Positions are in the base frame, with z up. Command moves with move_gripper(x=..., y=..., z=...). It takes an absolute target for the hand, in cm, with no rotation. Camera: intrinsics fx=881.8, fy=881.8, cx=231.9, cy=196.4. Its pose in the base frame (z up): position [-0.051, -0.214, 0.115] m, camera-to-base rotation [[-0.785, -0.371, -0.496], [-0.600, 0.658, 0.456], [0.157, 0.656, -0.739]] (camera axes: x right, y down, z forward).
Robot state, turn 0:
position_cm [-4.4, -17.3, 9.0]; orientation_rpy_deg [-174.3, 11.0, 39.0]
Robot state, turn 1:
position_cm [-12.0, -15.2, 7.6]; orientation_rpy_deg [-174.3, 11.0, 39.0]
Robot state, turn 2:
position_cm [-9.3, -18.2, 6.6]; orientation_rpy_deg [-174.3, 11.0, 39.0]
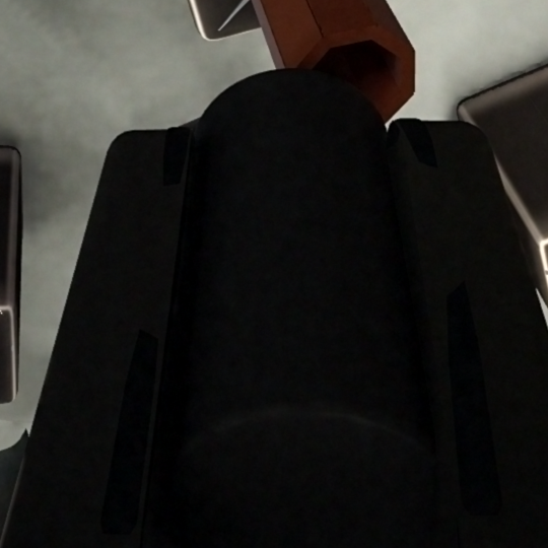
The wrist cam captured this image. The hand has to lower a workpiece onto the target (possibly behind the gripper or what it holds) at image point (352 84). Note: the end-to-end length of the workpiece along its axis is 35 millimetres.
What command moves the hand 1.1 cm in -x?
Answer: move_gripper(x=-10.4, y=-18.2, z=6.6)

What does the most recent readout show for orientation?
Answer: [-174.3, 11.0, 39.0]

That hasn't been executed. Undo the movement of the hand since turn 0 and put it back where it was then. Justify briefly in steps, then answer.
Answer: Now at [-9.3, -18.2, 6.6]
Move by [4.9, 0.9, 2.4]
x: -9.3 + 4.9 = -4.4
y: -18.2 + 0.9 = -17.3
z: 6.6 + 2.4 = 9.0
Answer: move_gripper(x=-4.4, y=-17.3, z=9.0)

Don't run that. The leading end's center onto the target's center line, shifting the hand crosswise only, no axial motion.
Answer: move_gripper(x=-9.9, y=-18.7, z=6.6)
